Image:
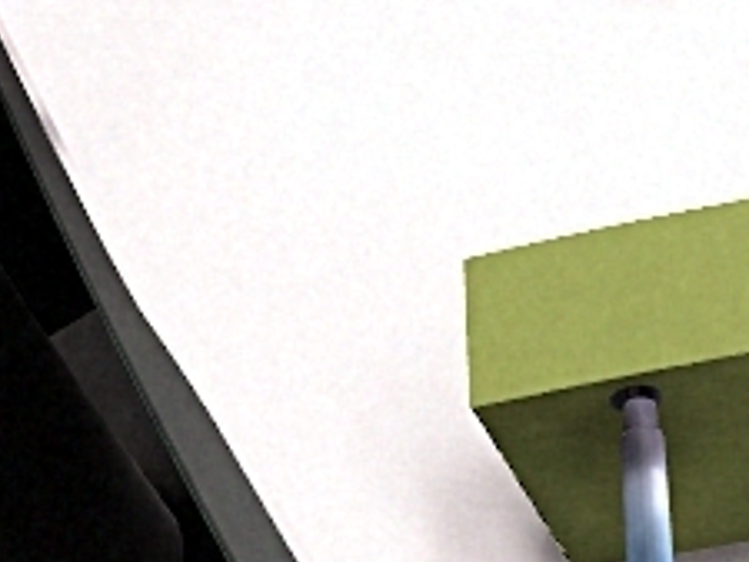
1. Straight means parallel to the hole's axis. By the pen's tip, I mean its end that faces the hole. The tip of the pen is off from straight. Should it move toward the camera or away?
away
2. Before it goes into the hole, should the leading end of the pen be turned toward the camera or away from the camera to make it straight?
away
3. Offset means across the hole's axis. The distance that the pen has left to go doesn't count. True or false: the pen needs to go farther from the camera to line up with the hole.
True
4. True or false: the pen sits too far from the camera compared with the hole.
False
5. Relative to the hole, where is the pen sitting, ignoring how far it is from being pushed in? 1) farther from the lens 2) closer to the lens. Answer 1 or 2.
2
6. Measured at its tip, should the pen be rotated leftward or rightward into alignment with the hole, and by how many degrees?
Leftward, 4°
